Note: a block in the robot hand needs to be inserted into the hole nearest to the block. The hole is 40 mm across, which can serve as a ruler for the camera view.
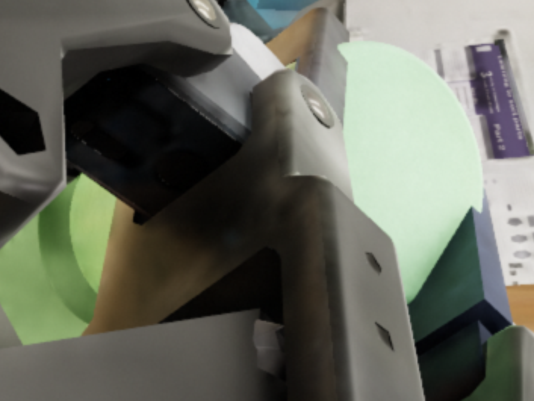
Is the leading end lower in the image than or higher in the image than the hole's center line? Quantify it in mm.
0.5 mm higher
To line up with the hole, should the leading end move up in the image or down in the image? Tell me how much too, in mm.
0.5 mm down
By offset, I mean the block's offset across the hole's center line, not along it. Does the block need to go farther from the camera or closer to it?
Closer to the camera, by 1.6 mm.
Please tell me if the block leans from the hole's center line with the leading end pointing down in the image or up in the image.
down
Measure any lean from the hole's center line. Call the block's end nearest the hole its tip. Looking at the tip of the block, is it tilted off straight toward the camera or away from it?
Away
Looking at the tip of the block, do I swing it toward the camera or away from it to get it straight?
Toward
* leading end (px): (157, 223)
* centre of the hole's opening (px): (126, 228)
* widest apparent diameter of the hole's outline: 205 px
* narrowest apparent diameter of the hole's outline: 165 px
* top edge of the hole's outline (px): (117, 127)
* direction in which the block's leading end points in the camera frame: [-0.50, 0.22, 0.84]
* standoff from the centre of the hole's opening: 8.2 mm
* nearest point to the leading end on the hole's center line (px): (151, 226)
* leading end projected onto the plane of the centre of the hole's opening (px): (132, 225)
